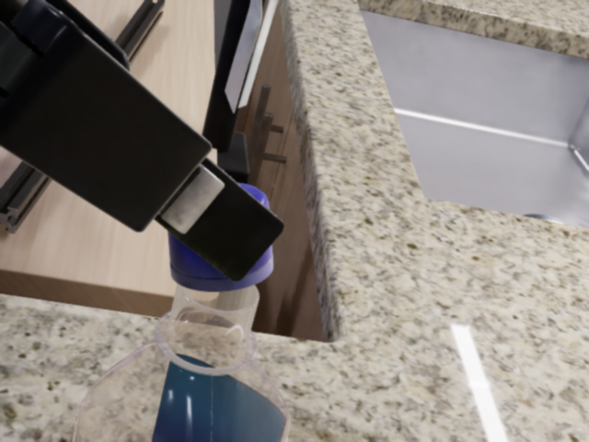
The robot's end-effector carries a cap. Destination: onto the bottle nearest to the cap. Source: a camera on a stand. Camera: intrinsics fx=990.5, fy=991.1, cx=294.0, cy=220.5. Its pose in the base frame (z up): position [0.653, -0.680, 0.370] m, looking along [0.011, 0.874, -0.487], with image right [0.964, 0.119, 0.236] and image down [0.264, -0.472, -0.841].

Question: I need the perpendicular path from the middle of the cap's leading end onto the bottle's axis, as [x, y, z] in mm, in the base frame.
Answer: [0.3, -0.1, 0.0]

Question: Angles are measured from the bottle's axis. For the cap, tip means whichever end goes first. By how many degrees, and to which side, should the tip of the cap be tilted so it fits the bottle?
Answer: 16° to the left

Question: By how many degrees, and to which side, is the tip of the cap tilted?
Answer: 16° to the right

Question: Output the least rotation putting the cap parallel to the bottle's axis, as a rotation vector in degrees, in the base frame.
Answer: [6, 17, 0]

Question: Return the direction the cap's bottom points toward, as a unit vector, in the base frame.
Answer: [0.29, -0.11, -0.95]

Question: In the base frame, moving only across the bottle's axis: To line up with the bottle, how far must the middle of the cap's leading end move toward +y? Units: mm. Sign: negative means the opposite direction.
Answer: 0

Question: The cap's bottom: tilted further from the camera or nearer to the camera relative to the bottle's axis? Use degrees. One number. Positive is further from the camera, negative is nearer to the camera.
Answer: -7

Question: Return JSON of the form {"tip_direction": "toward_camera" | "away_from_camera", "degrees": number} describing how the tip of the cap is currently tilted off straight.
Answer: {"tip_direction": "toward_camera", "degrees": 7}

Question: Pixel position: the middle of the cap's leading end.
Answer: x=222, y=269

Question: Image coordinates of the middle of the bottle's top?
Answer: x=218, y=289

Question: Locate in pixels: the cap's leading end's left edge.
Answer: x=171, y=271

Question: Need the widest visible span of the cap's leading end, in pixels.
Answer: 103

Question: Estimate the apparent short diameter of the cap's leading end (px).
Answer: 42

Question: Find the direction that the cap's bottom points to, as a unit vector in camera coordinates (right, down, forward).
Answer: [0.04, 0.93, 0.37]

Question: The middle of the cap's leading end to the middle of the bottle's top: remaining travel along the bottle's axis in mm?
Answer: 7 mm

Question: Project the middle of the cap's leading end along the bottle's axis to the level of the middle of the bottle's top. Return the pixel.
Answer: x=217, y=288

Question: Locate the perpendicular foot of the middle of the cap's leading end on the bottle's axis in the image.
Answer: x=223, y=270
